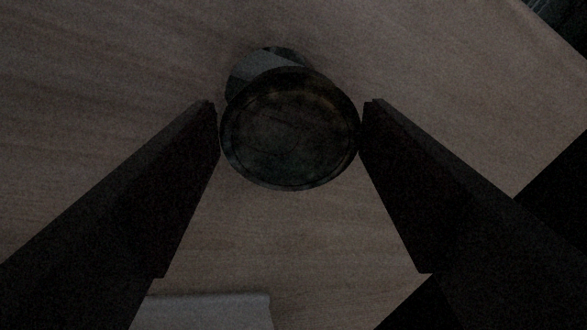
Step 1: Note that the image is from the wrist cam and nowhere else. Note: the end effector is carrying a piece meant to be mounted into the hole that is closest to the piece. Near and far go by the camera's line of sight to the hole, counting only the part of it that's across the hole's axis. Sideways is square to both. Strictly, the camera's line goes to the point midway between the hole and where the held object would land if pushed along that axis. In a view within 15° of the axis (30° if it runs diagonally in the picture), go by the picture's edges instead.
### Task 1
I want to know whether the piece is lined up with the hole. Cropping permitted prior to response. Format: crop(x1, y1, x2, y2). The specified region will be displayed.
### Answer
crop(170, 0, 370, 200)
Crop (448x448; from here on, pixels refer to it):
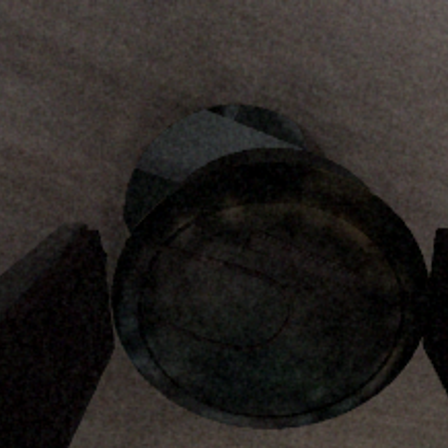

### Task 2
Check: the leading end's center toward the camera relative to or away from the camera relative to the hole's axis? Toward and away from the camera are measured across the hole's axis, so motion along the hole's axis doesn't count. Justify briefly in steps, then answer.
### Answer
Leading end at (271, 268), hole at (234, 218)
Gap along the axis ≈ 27.5 mm
Pushed straight in, it lands at (235, 205)
Its miss has a component of 10.4 px toward the camera
Scale that way ≈ 4.47 px/mm
Offset = 10.4 / 4.47 = 2.3 mm
So: Toward

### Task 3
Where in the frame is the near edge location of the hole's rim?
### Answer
(179, 120)

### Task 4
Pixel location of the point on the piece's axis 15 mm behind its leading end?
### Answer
(273, 319)

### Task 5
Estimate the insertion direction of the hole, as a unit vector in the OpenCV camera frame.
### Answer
[-0.28, -0.59, 0.76]

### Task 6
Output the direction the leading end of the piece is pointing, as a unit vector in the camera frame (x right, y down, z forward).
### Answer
[-0.02, -0.64, 0.77]

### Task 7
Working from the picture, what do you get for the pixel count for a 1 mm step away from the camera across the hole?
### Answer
4.4

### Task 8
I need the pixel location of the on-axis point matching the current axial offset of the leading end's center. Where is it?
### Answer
(269, 283)

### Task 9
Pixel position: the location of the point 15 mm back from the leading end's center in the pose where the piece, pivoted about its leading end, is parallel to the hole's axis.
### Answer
(298, 314)
